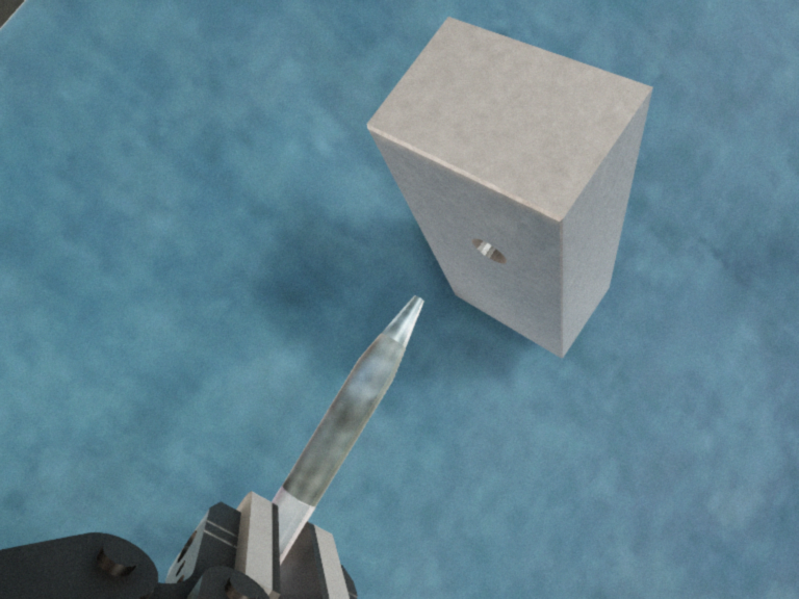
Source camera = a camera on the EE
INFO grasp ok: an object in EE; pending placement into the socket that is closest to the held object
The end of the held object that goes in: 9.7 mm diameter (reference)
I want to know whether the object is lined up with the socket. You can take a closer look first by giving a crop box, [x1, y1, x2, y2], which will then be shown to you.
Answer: [300, 130, 550, 380]
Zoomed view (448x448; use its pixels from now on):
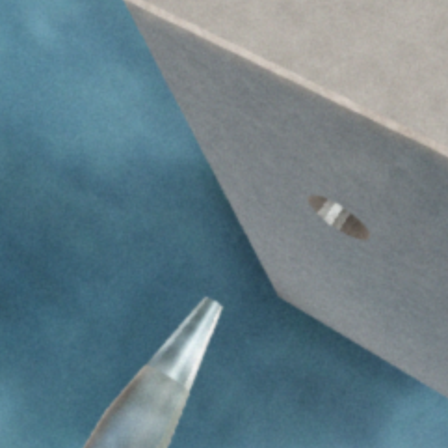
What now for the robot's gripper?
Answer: Tilt the object's back end 4.0° to the left and 3.8° further from the camera, pivoting on its leading end. Move the object 8 mm to the right and 3 mm further from the camera. Then guide it straight in.
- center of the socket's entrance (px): [338, 217]
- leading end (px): [213, 302]
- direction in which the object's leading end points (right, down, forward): [0.51, -0.84, 0.19]
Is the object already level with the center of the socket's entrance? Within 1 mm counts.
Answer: no
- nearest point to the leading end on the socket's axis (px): [256, 336]
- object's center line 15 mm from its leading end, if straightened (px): [151, 391]
